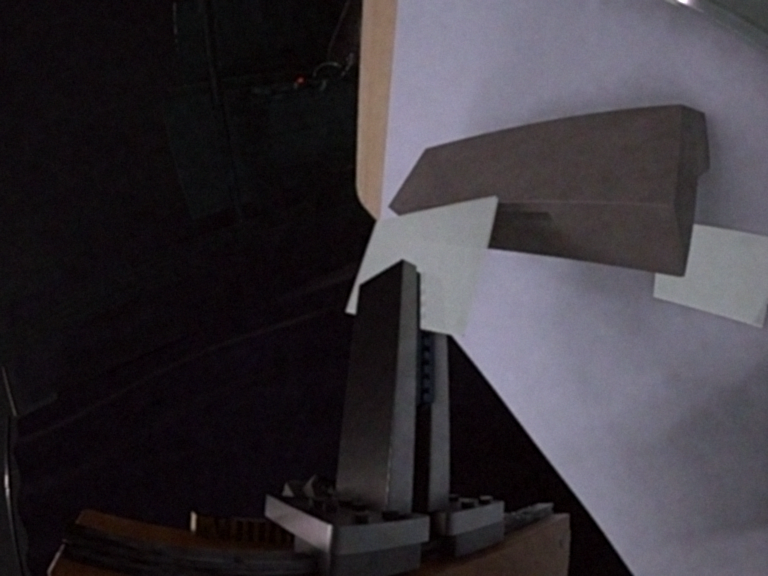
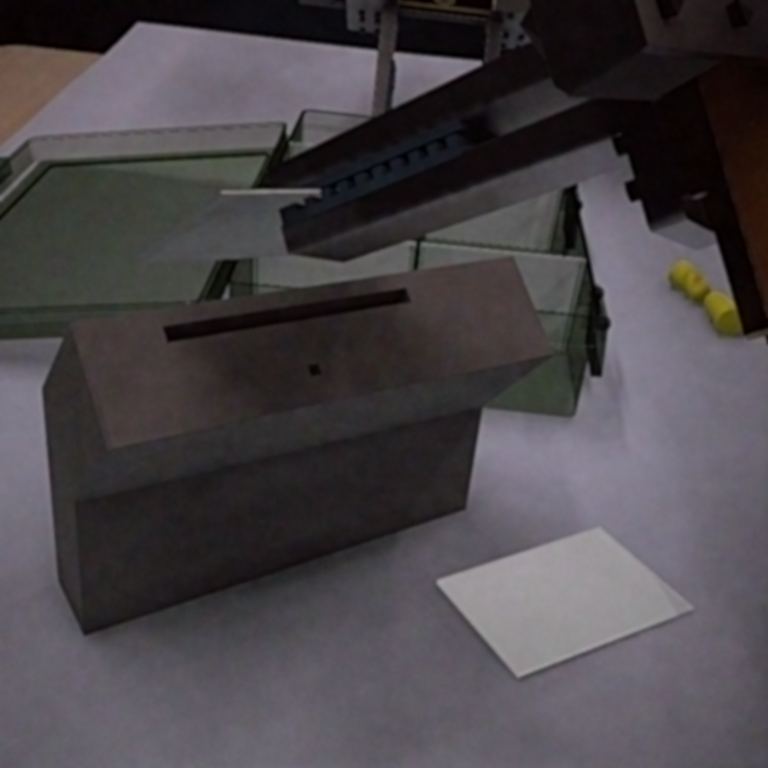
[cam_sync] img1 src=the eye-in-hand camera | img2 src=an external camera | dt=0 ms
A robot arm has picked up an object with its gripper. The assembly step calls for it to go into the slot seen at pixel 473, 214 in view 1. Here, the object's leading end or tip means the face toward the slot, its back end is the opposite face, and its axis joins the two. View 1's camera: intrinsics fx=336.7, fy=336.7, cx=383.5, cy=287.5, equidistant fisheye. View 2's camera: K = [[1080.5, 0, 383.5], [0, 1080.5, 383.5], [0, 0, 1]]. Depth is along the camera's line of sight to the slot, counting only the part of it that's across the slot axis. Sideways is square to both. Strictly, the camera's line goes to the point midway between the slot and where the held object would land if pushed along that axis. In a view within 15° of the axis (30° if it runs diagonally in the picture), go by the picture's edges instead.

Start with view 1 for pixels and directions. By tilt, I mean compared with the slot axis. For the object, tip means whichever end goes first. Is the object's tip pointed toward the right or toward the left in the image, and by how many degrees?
Toward the left, 13°

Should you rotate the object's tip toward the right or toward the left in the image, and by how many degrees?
Toward the right, 13°

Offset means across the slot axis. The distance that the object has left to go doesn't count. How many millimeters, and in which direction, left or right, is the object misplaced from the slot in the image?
15.2 mm, left

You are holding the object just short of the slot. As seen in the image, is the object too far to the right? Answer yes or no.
No

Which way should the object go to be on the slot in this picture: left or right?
right

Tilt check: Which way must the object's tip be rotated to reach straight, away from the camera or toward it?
The tip must be rotated 2° toward the camera.

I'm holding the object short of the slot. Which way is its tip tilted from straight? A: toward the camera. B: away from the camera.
B
